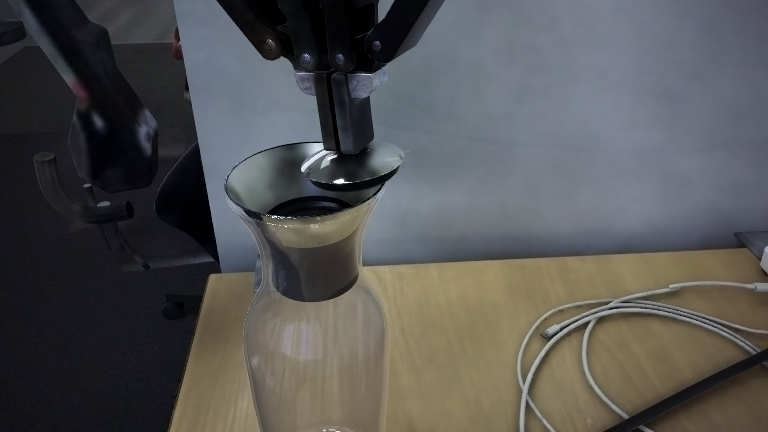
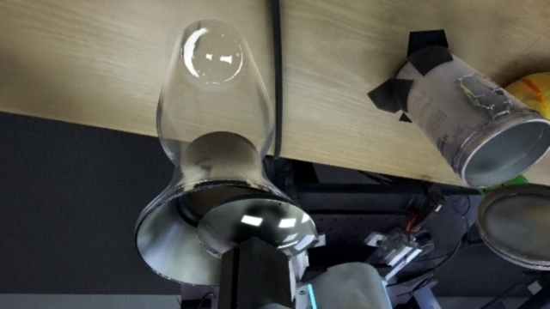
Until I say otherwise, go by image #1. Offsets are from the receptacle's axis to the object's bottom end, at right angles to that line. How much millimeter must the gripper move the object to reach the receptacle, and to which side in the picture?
24.4 mm to the left

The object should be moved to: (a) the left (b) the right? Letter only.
a

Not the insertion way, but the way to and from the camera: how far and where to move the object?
10.3 mm farther from the camera

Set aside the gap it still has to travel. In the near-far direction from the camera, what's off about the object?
It's too near the camera.

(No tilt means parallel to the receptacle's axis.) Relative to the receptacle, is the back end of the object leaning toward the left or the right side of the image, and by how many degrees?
Toward the left side, 6.1 degrees

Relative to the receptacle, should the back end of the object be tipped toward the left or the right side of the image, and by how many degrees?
Toward the right side, 6.1 degrees

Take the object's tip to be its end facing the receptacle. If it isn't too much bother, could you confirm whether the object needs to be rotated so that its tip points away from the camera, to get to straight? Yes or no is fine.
Yes

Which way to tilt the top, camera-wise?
Toward the camera.

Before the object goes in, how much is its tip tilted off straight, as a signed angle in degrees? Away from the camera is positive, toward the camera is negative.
-5.2°
